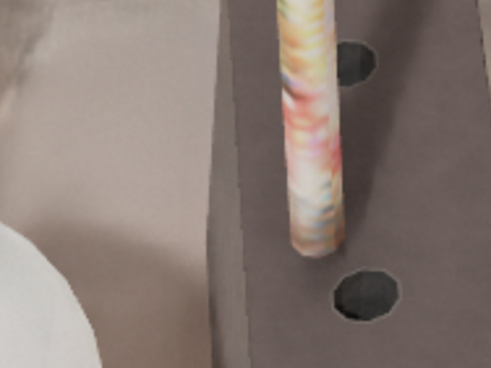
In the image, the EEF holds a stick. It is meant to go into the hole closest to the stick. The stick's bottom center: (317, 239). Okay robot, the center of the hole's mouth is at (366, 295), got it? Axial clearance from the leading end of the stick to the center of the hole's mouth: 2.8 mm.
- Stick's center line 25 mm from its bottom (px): (308, 53)
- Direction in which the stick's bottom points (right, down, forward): [0.17, 0.68, 0.71]
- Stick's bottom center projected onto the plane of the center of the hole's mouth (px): (315, 261)
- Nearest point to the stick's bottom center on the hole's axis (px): (368, 273)
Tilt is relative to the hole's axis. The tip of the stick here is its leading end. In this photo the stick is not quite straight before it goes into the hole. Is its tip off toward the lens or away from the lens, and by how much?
Away from the lens, 5°
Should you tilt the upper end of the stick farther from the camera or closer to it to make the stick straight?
farther
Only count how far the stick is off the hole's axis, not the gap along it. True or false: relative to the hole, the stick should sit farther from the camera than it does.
False
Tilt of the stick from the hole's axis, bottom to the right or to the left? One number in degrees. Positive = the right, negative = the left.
5
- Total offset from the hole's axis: 0.58 cm
